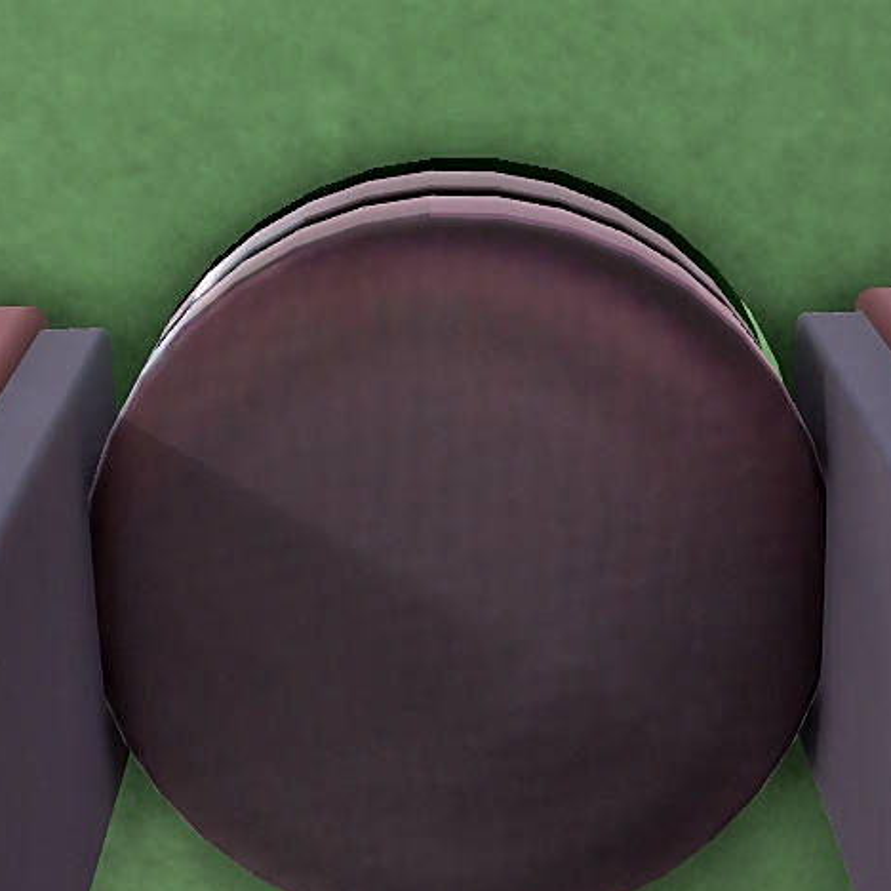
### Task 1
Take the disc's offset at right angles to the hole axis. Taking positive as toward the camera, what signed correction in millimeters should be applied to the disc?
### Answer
-1.9 mm
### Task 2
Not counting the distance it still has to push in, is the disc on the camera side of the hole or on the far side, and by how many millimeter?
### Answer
On the camera side, 1.9 mm.
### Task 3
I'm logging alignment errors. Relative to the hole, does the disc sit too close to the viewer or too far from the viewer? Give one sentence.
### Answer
It sits too close to the viewer.
